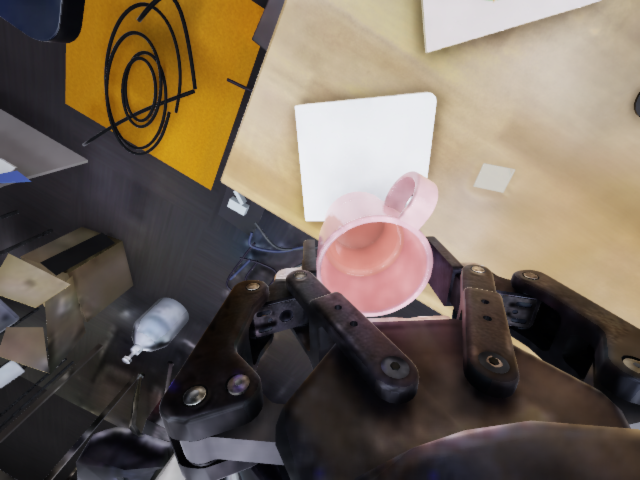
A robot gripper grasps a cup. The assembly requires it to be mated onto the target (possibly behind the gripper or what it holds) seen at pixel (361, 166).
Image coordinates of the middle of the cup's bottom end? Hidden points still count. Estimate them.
(356, 222)

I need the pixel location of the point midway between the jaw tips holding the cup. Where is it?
(366, 248)

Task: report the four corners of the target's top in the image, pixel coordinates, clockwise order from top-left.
(291, 102), (438, 91), (424, 223), (305, 221)

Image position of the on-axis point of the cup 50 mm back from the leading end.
(368, 256)

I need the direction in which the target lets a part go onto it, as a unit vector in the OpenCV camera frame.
[0.22, -0.48, 0.85]

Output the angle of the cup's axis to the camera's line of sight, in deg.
24.8°

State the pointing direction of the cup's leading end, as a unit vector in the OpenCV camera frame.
[-0.03, -0.45, 0.89]

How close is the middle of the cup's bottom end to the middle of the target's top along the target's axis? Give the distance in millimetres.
Can't tell exactly at this size: roughly 20 to 44 mm. A closer look would help.

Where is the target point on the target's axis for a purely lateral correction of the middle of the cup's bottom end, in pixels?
(357, 176)

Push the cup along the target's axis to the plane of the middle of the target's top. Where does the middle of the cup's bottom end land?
(360, 208)

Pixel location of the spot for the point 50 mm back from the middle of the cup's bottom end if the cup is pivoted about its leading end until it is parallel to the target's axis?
(346, 259)

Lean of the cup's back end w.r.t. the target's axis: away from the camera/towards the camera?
Towards

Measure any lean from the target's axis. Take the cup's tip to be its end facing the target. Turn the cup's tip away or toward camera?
toward

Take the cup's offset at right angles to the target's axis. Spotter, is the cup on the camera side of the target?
No
